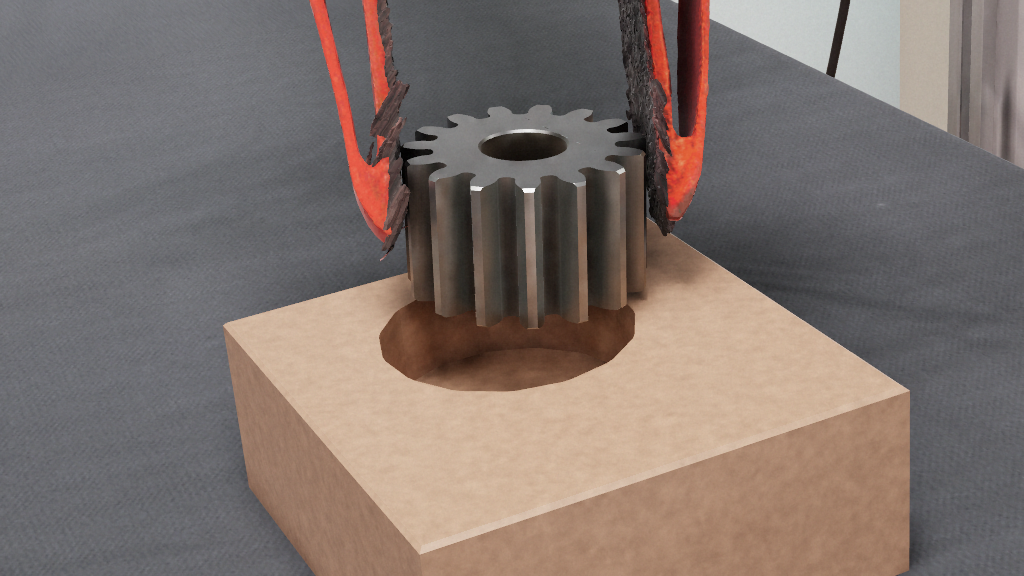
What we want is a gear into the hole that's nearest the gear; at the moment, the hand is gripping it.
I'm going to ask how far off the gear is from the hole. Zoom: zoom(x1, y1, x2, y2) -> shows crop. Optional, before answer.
zoom(290, 0, 810, 520)
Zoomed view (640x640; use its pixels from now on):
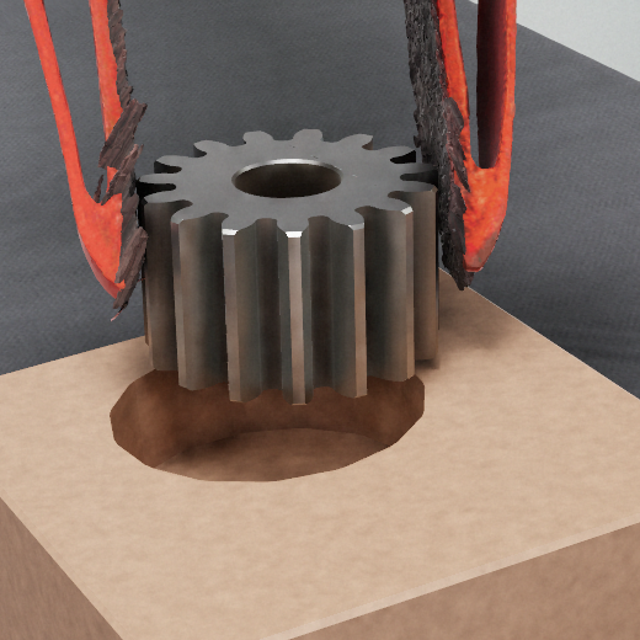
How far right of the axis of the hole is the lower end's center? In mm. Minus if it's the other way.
4.4
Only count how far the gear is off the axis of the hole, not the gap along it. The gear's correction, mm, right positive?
-4.4 mm
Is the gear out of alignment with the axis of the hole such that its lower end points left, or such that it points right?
left
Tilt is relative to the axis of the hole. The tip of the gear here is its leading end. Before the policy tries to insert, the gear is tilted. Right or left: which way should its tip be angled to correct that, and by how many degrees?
Right, 3 degrees
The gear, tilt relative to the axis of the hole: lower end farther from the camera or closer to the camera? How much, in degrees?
1° closer
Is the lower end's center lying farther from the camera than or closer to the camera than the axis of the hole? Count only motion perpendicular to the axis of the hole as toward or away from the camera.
farther
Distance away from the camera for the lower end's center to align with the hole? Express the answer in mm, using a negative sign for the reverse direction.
-13.4
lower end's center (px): [292, 343]
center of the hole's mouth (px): [267, 405]
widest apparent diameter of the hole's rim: 315 px
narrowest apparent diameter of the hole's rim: 142 px
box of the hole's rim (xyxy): [111, 337, 424, 481]
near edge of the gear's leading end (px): [299, 406]
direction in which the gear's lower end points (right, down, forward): [0.03, 0.91, 0.41]
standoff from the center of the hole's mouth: 2.9 mm
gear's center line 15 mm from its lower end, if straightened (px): [284, 247]
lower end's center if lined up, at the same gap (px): [265, 387]
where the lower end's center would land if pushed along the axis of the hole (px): [294, 361]
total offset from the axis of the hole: 14.1 mm
